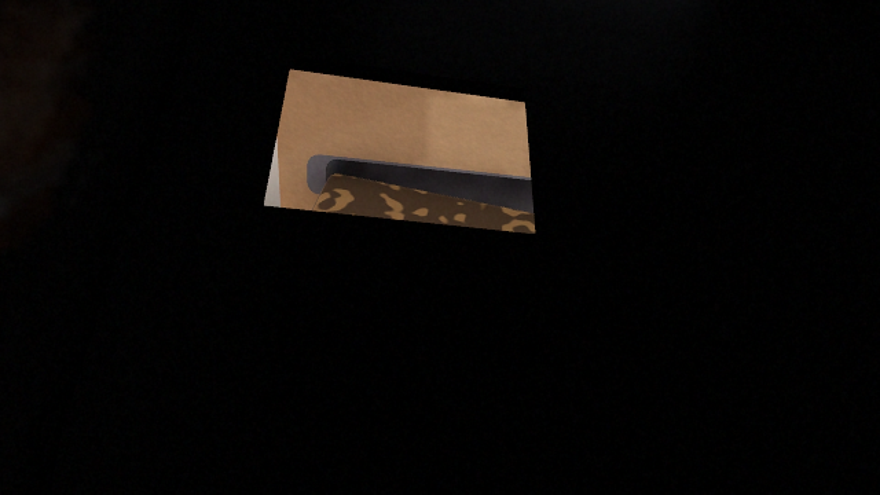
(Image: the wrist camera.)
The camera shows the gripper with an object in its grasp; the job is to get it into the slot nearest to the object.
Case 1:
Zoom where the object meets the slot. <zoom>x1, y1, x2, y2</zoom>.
<zoom>210, 0, 660, 450</zoom>
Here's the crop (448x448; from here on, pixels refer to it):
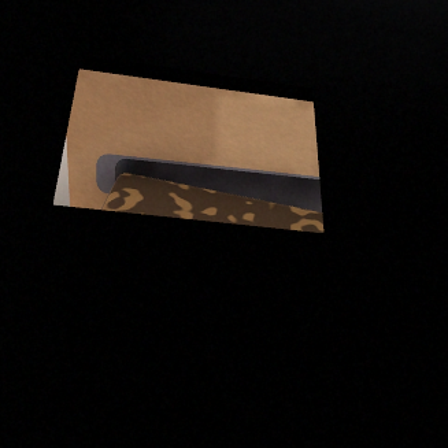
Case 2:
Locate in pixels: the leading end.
[234, 205]
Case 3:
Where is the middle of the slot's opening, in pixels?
[233, 187]
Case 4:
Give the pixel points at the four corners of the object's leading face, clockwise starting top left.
[121, 168], [352, 216], [342, 240], [121, 194]
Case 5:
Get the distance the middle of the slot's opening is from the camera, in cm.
19.4 cm
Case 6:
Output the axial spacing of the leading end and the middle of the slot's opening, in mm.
7.3
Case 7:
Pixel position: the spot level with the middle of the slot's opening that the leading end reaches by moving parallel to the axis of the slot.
[233, 192]
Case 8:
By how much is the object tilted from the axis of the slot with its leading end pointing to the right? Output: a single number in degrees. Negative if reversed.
9.4
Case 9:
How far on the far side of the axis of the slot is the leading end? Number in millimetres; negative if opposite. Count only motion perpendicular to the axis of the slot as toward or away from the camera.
2.0
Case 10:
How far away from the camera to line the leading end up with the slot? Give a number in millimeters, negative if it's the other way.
-2.0
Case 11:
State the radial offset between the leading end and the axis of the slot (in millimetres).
2.0
